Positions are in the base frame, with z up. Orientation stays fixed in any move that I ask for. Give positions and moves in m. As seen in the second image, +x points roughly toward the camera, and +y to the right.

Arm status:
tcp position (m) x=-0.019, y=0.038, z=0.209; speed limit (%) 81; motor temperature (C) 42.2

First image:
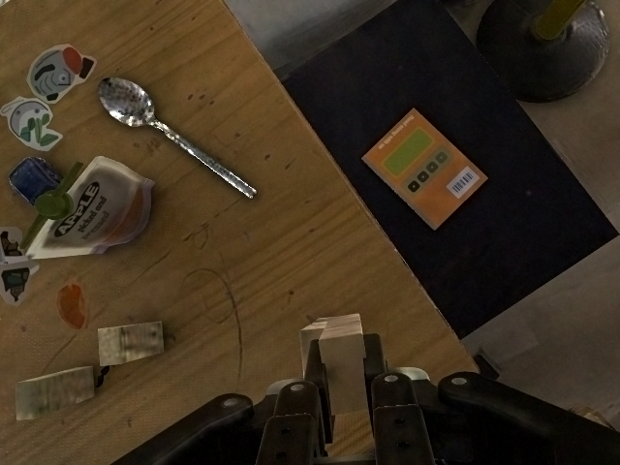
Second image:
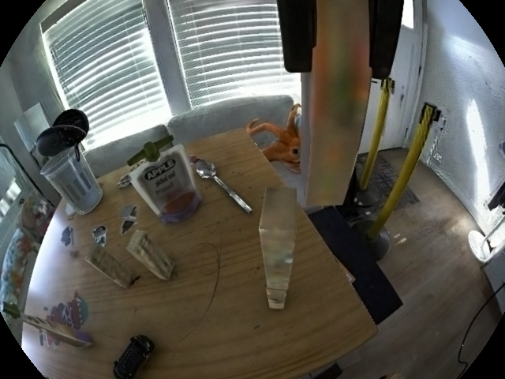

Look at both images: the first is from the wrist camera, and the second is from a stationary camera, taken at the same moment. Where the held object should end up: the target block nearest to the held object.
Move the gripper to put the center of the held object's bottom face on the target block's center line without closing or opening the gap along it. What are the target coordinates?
x=-0.013, y=0.021, z=0.209

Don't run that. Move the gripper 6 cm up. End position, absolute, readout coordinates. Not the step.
x=-0.019, y=0.038, z=0.269
